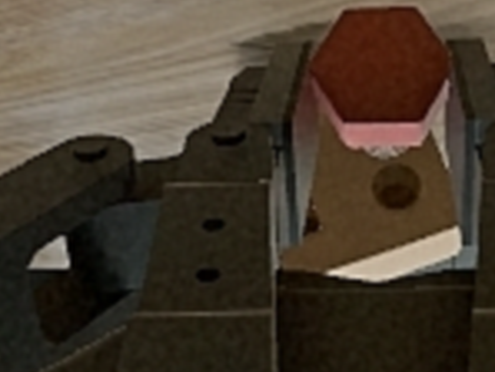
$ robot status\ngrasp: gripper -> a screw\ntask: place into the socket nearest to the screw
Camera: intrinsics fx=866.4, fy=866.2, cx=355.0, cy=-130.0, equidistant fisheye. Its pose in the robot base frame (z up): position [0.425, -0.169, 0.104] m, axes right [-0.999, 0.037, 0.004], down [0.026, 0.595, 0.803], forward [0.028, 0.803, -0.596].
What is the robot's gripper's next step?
Move the screw 2.6 mm to the right and 3.9 mm away from the viewer. Then slide it straight in.
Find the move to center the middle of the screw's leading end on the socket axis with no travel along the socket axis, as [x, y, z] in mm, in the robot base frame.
[-2.7, 0.0, -3.8]
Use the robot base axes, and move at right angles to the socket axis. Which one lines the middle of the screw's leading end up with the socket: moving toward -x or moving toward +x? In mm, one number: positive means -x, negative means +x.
2.7
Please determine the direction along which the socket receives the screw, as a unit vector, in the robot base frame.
[0.00, 1.00, 0.00]
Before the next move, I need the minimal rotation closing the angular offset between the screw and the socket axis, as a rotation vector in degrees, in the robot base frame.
[0, 0, -1]
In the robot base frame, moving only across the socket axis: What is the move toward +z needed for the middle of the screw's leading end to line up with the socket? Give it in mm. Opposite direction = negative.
-3.8
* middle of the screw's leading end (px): (385, 130)
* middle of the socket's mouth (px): (396, 186)
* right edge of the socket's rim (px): (421, 186)
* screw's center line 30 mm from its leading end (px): (381, 72)
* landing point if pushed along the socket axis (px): (386, 200)
